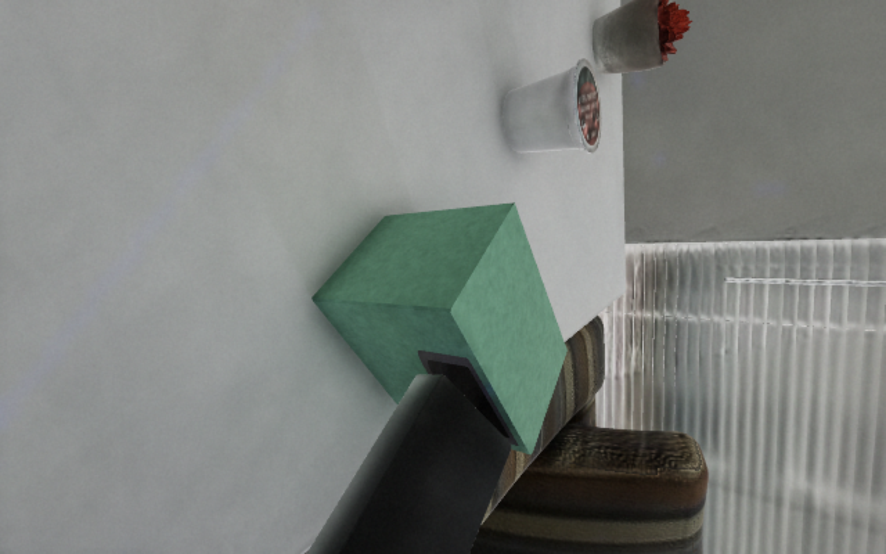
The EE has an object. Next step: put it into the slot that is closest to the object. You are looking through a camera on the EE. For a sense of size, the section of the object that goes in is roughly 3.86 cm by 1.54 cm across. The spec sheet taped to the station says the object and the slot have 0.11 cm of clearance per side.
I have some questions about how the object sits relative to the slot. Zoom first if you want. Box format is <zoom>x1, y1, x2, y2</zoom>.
<zoom>260, 234, 580, 554</zoom>
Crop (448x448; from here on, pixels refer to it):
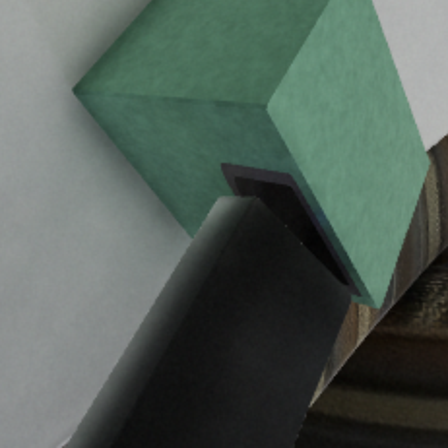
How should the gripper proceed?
Roll the object 16.5° clockwise, as seen from its rear end. Then push it straight in.
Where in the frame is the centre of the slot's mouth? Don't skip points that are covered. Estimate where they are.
(291, 232)
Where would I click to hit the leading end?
(285, 244)
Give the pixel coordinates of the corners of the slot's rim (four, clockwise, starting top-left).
(226, 174), (291, 185), (350, 286), (291, 269)
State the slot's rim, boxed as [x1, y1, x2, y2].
[226, 174, 350, 286]
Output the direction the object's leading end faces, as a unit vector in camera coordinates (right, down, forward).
[0.47, -0.69, 0.55]
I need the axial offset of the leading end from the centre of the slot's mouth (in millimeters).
3.2 mm
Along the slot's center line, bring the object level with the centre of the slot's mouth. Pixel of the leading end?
(291, 233)
